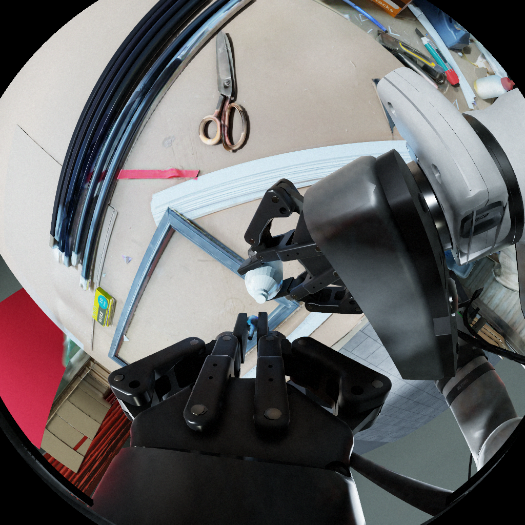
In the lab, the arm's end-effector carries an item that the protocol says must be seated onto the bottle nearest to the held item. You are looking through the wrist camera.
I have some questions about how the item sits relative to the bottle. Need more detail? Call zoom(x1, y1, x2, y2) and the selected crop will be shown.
zoom(200, 270, 300, 370)
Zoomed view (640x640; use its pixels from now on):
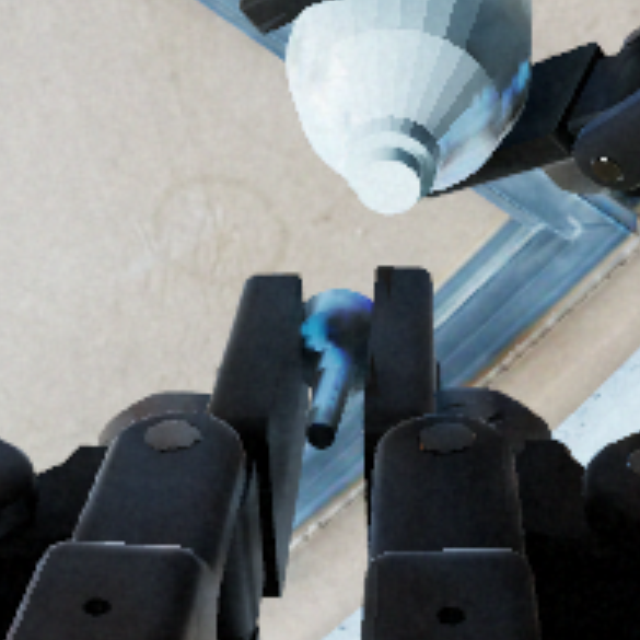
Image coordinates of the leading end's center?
(340, 339)
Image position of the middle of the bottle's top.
(388, 187)
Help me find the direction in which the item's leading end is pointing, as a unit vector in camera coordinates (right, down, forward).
[0.04, -0.02, 1.00]
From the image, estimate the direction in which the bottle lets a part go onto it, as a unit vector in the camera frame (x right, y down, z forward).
[0.06, -0.40, 0.92]
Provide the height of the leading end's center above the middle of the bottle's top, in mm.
28.2 mm
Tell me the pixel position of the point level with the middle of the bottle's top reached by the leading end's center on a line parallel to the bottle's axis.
(360, 211)
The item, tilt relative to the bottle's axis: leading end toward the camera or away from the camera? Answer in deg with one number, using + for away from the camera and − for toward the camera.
22
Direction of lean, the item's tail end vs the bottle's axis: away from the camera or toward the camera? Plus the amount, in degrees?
toward, 22°
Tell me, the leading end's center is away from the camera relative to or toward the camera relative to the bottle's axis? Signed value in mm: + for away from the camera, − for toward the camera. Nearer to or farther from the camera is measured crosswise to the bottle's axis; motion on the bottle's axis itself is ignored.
4.7
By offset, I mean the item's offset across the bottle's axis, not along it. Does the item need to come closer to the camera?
Yes.
